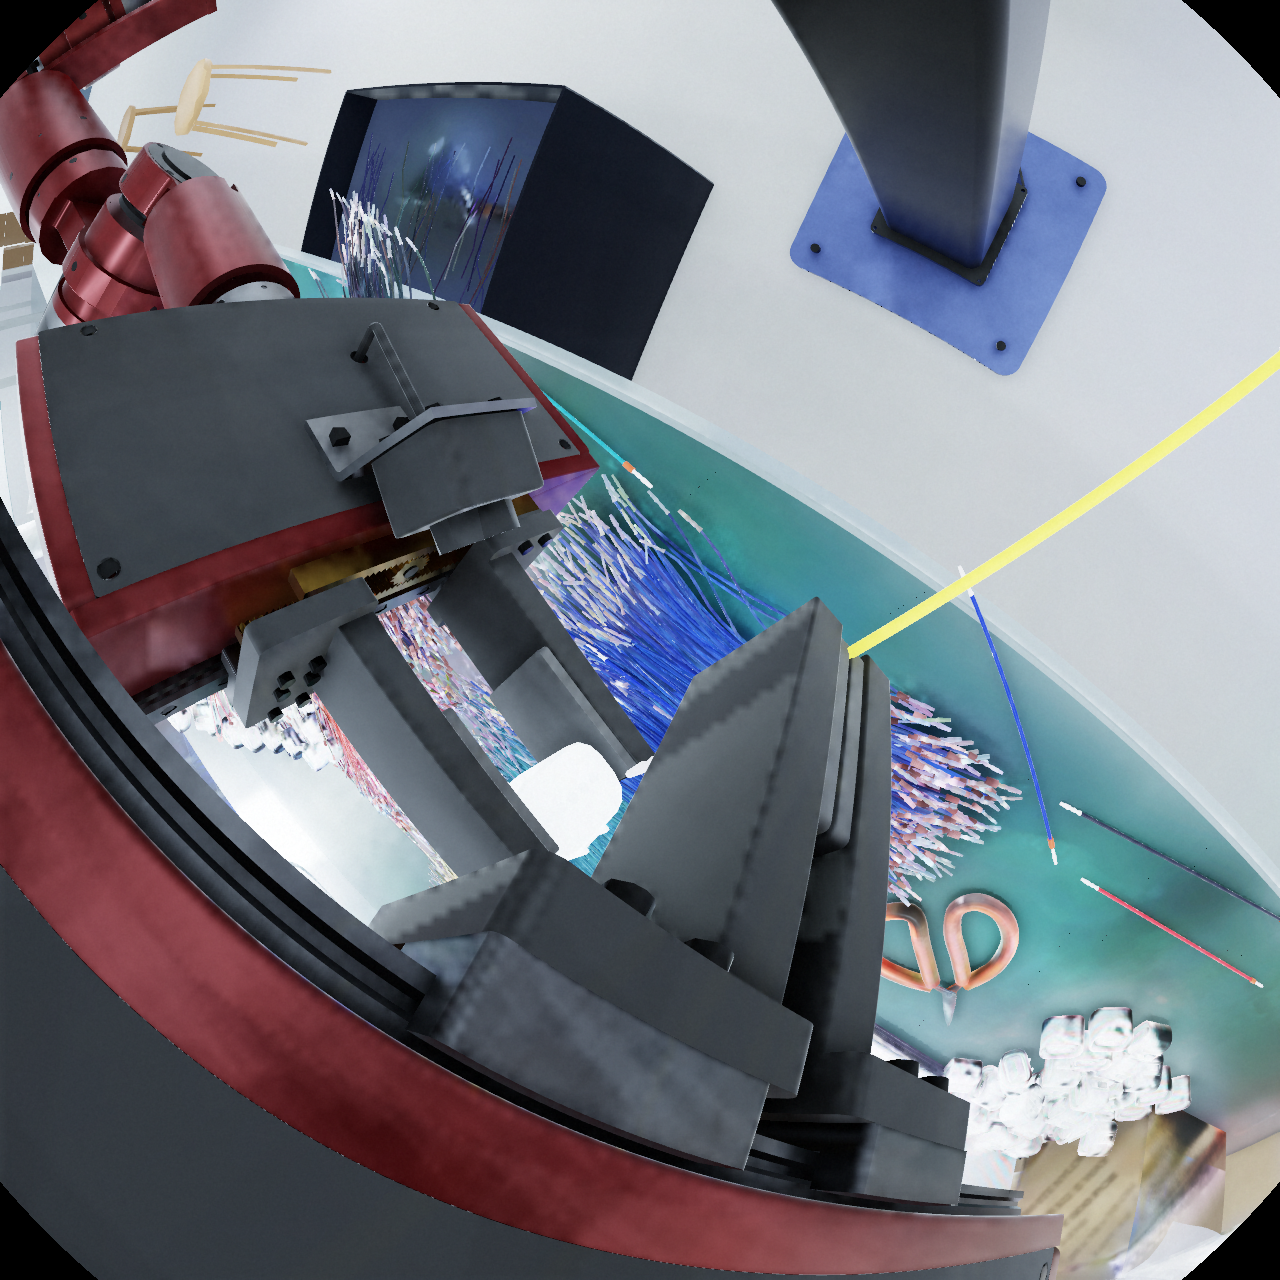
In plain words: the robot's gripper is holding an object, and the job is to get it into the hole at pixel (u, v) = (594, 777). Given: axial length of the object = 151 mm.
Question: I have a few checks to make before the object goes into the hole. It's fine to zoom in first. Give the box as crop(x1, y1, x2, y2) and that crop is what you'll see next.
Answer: crop(560, 730, 670, 840)
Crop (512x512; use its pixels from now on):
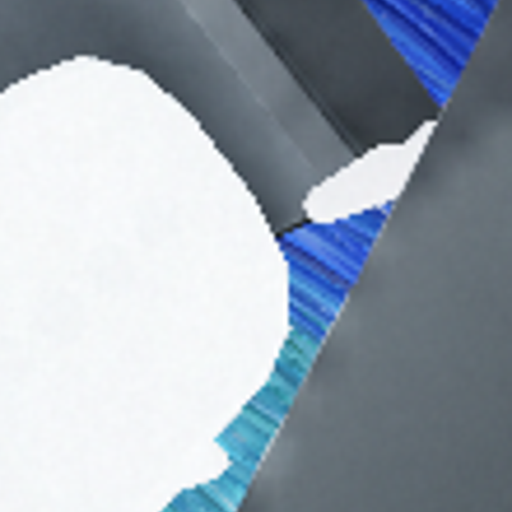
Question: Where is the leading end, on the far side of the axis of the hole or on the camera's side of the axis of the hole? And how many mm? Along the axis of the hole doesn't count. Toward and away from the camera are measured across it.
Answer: Camera's side, 2.1 mm
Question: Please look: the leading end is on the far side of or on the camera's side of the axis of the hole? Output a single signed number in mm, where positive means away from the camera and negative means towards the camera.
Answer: -2.1
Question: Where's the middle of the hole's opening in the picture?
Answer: [160, 222]
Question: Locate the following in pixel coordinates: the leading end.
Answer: [318, 207]
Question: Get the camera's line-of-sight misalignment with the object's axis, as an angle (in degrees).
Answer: 43.1°
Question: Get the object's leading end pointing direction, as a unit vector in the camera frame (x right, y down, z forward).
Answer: [-0.62, 0.47, 0.63]
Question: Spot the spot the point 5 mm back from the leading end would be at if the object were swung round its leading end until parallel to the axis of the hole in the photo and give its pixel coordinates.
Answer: [388, 172]
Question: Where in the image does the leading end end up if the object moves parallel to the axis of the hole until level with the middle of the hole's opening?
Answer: [156, 286]
